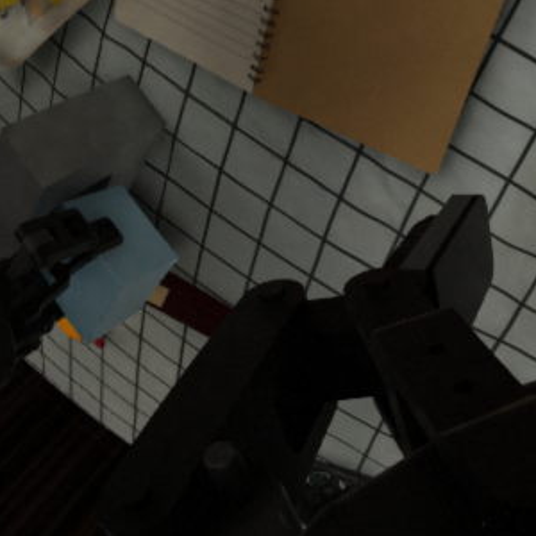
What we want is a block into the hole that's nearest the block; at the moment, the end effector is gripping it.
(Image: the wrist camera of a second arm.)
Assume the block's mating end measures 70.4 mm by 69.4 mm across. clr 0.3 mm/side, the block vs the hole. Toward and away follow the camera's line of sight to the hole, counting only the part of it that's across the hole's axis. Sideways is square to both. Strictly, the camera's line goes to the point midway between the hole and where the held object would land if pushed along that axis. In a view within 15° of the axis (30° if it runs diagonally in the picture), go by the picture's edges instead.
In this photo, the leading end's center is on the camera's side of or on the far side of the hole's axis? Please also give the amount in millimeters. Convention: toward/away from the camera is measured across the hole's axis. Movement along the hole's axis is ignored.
Hard to tell from this view: somewhere between 14.0 mm to the camera's side and 5.0 mm to the far side. A closer look or another angle would help.
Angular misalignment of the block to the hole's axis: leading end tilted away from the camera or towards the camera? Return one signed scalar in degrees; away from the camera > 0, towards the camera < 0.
3
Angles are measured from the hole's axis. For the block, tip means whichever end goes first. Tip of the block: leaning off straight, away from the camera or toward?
Away
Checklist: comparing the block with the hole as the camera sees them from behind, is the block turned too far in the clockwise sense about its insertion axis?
Yes
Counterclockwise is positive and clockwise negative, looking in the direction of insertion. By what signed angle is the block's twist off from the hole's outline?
-11°
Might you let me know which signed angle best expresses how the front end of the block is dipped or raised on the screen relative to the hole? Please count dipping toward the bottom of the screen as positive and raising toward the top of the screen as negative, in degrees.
-3°
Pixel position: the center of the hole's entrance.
(70, 219)
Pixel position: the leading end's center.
(74, 223)
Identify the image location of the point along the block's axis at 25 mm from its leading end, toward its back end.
(93, 250)
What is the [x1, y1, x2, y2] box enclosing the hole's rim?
[29, 171, 114, 267]
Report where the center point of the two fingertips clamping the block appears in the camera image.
(94, 262)
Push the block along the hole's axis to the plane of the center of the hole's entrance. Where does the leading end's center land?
(71, 219)
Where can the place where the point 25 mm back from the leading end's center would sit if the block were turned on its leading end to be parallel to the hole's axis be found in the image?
(95, 249)
